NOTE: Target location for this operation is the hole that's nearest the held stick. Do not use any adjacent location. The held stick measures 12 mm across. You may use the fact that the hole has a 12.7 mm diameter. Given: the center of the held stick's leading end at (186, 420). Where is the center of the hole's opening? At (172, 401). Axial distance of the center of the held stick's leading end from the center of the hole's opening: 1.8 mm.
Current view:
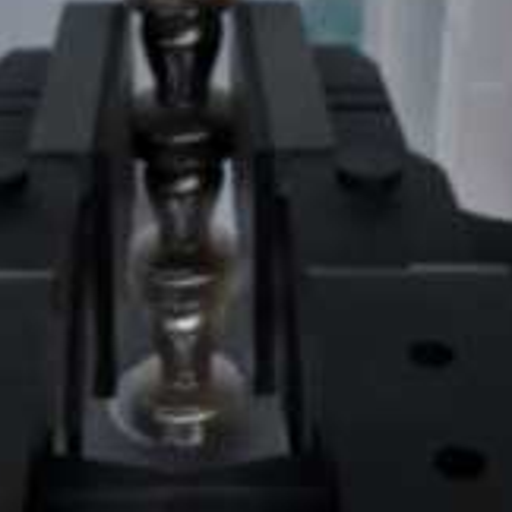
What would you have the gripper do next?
Swing the held stick's rear end 5 degrees toward the camera, pivoting on its leading end. Shift the held stick 1.5 mm left and 5.2 mm away from the camera. Then guide it straight in.

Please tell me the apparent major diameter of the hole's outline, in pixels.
115 px

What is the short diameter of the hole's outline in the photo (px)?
78 px

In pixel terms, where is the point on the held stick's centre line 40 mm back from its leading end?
(182, 72)

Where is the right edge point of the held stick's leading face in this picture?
(242, 419)

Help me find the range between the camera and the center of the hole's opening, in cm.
17.9 cm

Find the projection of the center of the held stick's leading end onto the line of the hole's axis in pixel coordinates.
(172, 387)

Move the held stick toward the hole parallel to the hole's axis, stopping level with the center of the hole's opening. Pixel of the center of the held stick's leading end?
(186, 434)
